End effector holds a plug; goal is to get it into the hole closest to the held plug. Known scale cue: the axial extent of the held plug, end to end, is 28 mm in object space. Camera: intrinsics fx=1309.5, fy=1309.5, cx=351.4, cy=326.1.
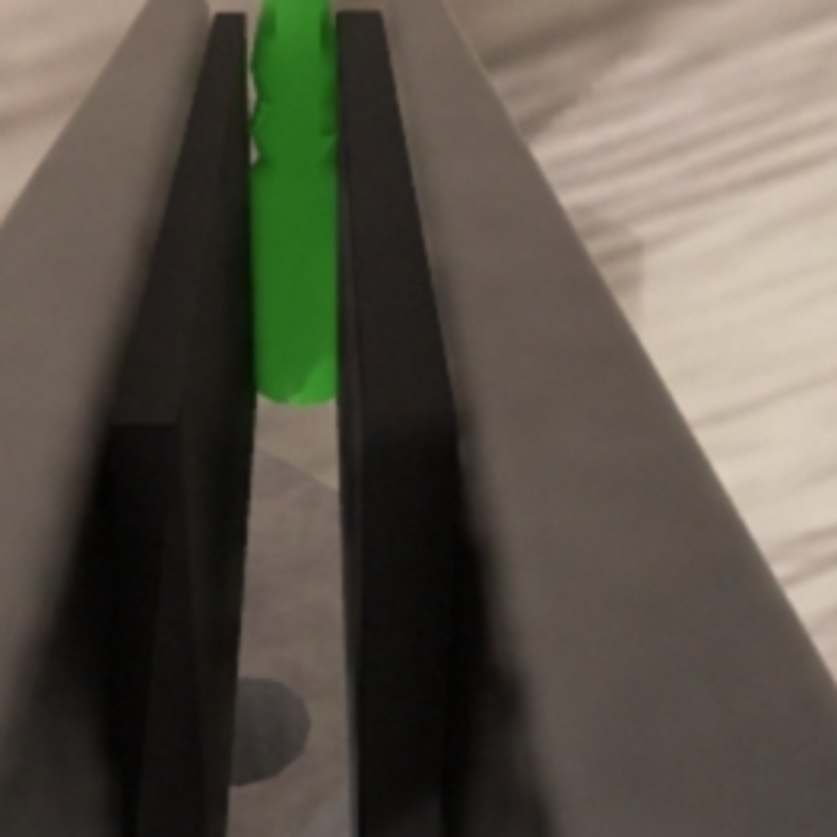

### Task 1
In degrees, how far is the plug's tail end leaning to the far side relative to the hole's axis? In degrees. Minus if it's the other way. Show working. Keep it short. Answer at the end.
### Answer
Leading end at (301, 384)
20 mm back along its center line: (296, 111)
If it were straight, that would be at (272, 128)
The difference has a component of 18.0 px to the far side
At about 6.36 px/mm, that's 18.0 / 6.36 = 2.8 mm
Its tail end leans asin(2.8 / 20) = 8° that way, so its leading end points to the near side
=> 8

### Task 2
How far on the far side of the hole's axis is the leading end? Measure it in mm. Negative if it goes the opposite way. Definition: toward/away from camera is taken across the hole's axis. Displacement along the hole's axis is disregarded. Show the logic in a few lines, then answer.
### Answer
Leading end at (301, 384), hole at (243, 729)
Gap along the axis ≈ 16.4 mm
Pushed straight in, it lands at (319, 554)
Its miss has a component of 160.0 px to the far side
Scale that way ≈ 10.02 px/mm
Offset = 160.0 / 10.02 = 16.0 mm
=> 16.0

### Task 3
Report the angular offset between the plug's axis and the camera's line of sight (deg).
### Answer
63°
